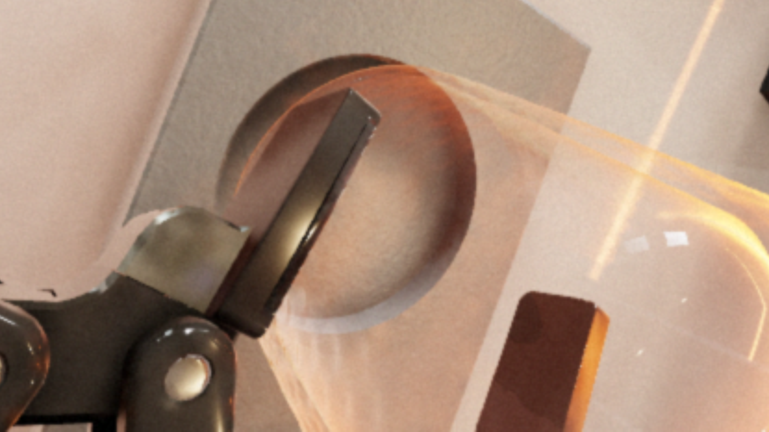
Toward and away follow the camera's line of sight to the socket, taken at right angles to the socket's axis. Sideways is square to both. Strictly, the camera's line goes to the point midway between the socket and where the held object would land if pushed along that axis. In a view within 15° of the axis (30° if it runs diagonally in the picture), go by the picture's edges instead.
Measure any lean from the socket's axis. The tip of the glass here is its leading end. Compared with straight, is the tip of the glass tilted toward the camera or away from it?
The tip is tilted 2° away from the camera.

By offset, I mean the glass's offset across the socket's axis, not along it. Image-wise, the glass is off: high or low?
Low

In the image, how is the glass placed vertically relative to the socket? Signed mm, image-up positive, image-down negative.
-2 mm

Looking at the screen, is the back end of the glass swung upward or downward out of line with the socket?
downward
